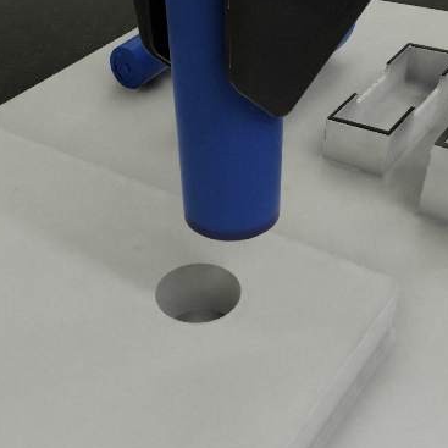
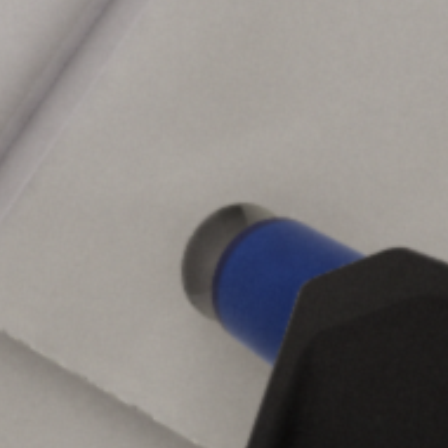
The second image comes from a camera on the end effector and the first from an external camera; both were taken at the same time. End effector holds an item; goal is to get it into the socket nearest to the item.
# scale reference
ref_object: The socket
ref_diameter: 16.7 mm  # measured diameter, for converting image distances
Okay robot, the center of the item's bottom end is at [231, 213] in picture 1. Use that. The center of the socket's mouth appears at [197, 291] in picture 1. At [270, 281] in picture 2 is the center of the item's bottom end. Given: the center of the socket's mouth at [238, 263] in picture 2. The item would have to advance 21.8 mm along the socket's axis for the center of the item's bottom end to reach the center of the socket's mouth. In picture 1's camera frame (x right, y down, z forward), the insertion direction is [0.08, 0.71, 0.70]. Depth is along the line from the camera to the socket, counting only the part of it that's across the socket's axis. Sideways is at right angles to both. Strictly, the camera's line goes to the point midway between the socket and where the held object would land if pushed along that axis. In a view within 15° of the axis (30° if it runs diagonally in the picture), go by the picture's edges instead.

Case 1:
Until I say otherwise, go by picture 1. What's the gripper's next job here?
Move the item 0.0069 m left and 0.0044 m away from the camera. Then push it straight in.
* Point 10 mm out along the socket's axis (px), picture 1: [194, 252]
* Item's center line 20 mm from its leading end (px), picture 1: [229, 101]
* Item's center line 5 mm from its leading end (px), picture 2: [290, 294]
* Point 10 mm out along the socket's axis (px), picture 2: [273, 283]
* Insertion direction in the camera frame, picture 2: [-0.47, -0.20, 0.86]
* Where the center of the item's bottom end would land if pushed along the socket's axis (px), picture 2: [193, 237]
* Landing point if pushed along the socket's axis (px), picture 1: [234, 305]
